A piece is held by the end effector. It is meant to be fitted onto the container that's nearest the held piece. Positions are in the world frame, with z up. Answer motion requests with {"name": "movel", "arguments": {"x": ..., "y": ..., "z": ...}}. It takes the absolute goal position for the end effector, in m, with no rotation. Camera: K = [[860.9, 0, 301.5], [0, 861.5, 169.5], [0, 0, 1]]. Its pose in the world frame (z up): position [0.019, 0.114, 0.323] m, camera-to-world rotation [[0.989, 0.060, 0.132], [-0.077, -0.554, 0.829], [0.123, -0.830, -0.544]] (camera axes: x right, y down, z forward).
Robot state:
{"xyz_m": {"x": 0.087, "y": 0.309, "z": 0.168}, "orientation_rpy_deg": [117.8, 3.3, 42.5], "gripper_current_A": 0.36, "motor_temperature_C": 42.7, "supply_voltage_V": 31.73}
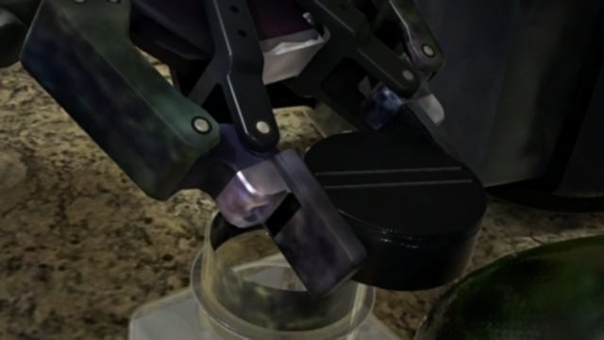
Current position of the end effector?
{"x": 0.087, "y": 0.309, "z": 0.168}
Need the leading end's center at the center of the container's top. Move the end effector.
{"name": "movel", "arguments": {"x": 0.059, "y": 0.308, "z": 0.165}}
